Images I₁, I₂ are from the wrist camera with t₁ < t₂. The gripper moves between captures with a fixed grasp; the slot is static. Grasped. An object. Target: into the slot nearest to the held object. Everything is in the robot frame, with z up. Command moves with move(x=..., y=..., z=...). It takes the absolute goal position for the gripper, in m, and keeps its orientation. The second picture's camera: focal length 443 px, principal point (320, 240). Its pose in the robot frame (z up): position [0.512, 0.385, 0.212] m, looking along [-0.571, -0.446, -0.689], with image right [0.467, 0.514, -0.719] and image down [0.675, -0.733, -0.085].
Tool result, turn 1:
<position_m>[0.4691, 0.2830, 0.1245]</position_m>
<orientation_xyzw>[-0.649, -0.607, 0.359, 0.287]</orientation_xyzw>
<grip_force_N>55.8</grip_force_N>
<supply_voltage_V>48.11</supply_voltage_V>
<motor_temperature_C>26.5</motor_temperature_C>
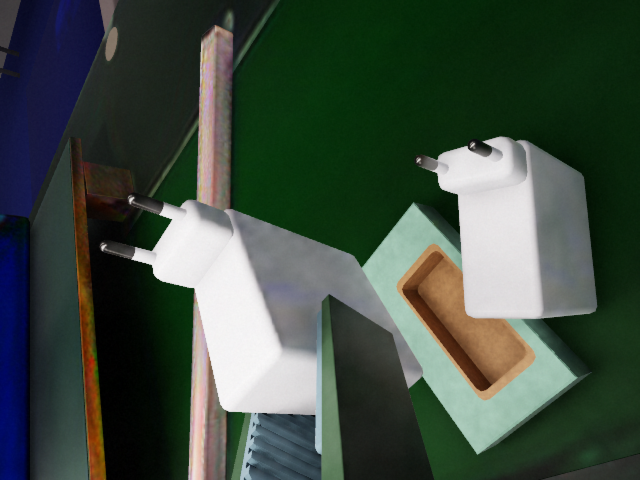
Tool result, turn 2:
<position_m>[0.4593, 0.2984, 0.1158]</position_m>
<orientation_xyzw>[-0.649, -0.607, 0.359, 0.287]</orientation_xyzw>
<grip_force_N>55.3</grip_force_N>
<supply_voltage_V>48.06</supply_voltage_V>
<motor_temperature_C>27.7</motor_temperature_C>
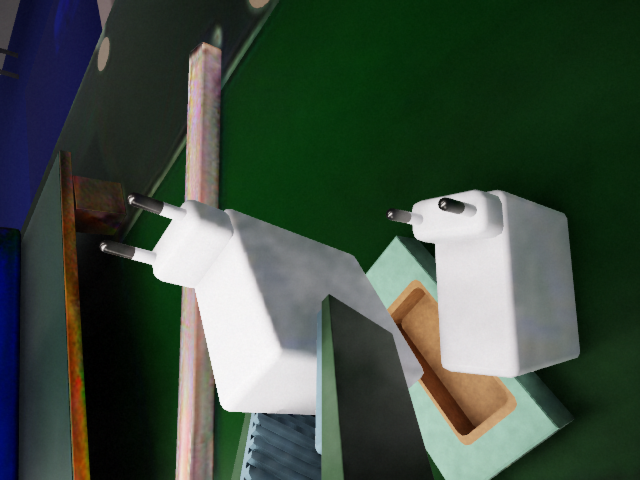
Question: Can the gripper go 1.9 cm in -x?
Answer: move(x=0.4403, y=0.2984, z=0.1158)
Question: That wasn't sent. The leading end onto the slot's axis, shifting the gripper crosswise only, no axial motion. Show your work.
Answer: Now at [0.4593, 0.2984, 0.1158]
Move by [0.0114, -0.0096, 0.0000]
x: 0.4593 + 0.0114 = 0.4707
y: 0.2984 - 0.0096 = 0.2888
z: 0.1158 + 0.0000 = 0.1158
Final answer: move(x=0.4707, y=0.2888, z=0.1158)
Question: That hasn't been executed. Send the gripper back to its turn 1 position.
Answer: move(x=0.4691, y=0.2830, z=0.1245)
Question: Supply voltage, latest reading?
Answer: 48.06 V
